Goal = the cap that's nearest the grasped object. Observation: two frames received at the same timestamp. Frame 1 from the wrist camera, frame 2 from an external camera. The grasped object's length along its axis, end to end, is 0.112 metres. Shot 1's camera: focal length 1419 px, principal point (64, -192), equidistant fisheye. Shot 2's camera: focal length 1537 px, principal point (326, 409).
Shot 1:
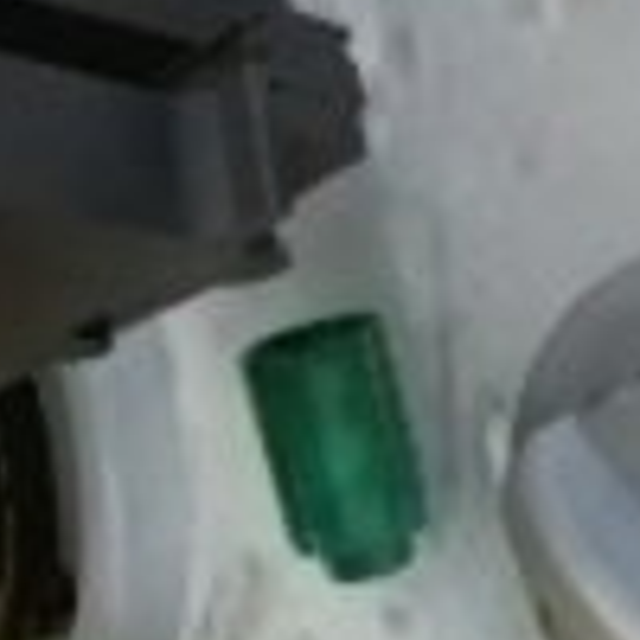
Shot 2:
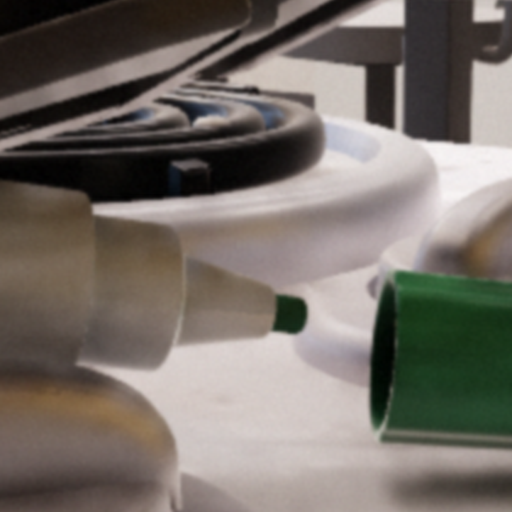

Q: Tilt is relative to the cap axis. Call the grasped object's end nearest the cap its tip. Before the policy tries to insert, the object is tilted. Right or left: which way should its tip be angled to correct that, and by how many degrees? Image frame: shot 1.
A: Left, 12 degrees
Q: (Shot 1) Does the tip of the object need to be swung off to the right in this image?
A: No.
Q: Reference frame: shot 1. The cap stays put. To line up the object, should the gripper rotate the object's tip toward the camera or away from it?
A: Rotate the tip 8° away from the camera.
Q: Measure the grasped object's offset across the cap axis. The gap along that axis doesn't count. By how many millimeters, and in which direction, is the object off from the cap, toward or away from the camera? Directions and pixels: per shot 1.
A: 3 mm toward the camera
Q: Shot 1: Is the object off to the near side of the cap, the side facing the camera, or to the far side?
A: near
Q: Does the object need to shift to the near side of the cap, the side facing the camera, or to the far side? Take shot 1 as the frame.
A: far
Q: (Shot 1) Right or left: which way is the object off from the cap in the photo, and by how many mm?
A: Left, 2 mm
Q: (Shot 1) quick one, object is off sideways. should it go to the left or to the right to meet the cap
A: to the right
